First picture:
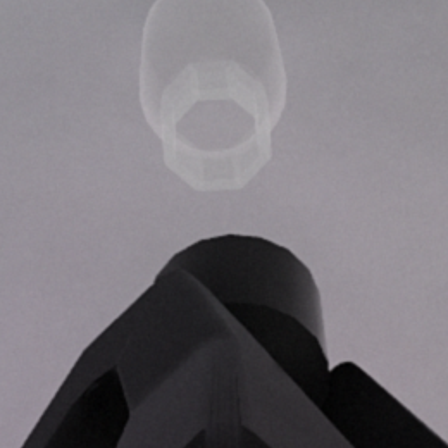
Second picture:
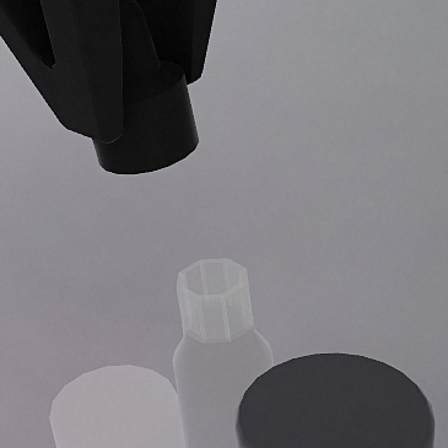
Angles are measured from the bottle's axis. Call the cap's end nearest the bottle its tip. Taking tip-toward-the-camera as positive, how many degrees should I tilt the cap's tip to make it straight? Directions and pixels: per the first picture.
-6 degrees
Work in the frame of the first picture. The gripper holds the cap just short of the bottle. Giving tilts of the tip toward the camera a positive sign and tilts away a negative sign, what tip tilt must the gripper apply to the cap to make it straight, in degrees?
-6°
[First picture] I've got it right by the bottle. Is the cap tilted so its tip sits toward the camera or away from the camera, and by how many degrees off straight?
Tip toward the camera, 6°
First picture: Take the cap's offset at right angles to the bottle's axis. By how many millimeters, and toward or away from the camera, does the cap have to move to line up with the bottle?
8 mm toward the camera.
